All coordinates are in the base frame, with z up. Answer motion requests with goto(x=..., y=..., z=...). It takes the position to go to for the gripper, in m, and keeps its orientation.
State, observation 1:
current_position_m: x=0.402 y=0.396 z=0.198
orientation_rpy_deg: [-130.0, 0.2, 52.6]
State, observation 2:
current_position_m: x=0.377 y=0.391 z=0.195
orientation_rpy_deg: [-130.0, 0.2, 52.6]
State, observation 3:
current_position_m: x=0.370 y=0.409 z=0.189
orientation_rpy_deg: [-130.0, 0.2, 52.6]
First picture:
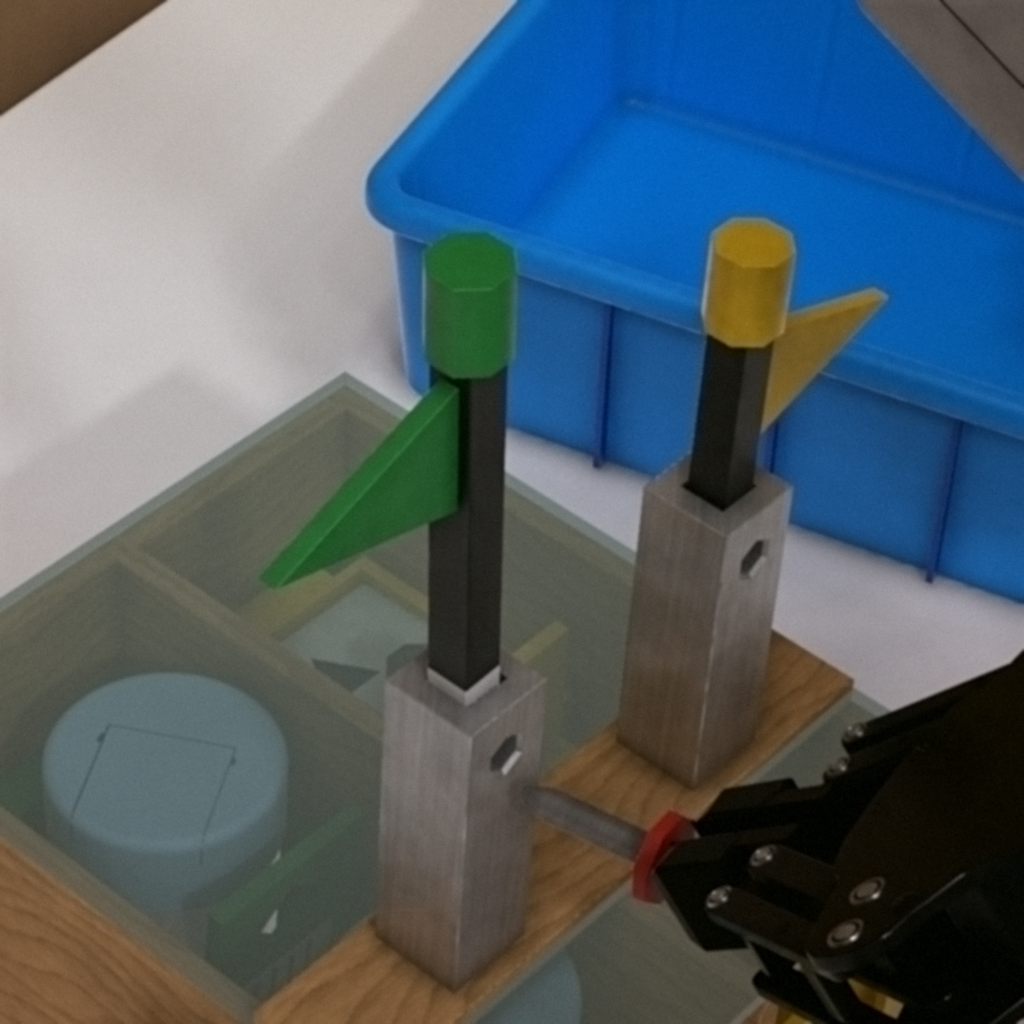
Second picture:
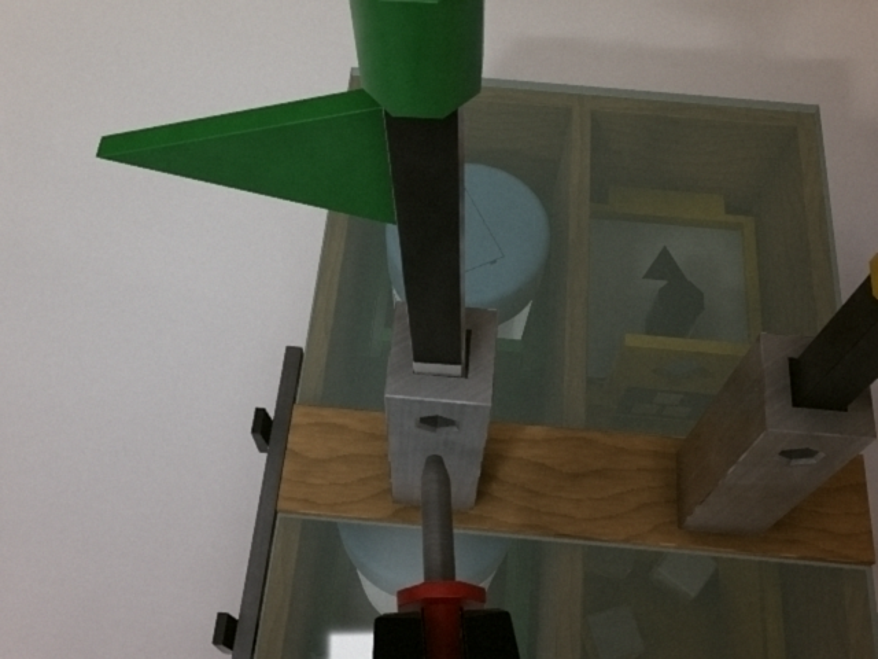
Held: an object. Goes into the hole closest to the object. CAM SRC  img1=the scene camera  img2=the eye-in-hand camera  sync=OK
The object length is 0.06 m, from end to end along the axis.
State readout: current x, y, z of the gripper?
x=0.370 y=0.409 z=0.189

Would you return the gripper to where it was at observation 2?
goto(x=0.377, y=0.391, z=0.195)
